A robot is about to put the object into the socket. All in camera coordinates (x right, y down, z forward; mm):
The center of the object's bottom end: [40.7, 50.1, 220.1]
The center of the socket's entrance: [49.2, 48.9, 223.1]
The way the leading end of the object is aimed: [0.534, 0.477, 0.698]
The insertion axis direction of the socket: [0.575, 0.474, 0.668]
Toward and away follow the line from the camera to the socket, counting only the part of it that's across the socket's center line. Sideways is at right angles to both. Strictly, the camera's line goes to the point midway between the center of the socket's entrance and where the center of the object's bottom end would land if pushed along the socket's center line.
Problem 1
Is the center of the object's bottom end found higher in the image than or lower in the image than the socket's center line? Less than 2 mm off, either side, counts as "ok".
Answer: Lower
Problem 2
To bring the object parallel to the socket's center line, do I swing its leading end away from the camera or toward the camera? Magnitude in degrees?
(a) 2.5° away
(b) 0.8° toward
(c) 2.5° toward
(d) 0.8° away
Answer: c
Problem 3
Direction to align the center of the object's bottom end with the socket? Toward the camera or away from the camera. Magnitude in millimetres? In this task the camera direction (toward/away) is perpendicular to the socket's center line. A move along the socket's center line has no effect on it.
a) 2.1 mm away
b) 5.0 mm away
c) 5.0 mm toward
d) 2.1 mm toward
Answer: d
